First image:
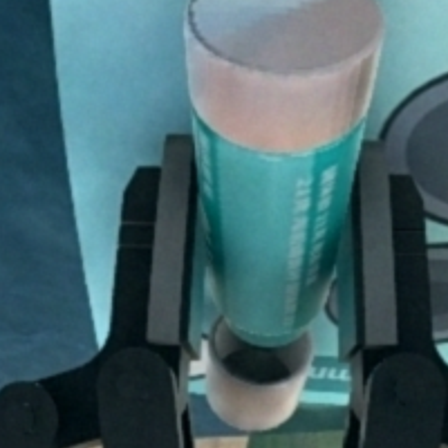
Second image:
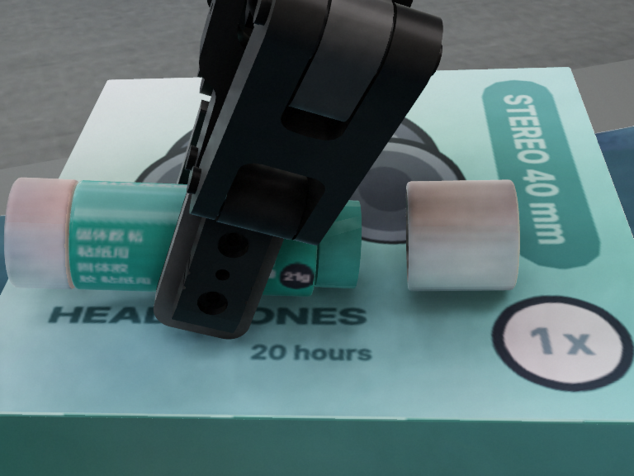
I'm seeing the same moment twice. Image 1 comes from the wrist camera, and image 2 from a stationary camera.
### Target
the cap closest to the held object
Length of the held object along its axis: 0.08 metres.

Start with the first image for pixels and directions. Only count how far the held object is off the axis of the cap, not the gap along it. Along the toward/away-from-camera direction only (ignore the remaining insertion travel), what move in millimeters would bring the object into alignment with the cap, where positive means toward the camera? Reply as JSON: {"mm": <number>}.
{"mm": 2}
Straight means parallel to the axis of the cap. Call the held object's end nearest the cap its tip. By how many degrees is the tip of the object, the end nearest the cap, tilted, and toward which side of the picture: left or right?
3.9° to the right
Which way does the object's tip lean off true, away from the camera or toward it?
Away
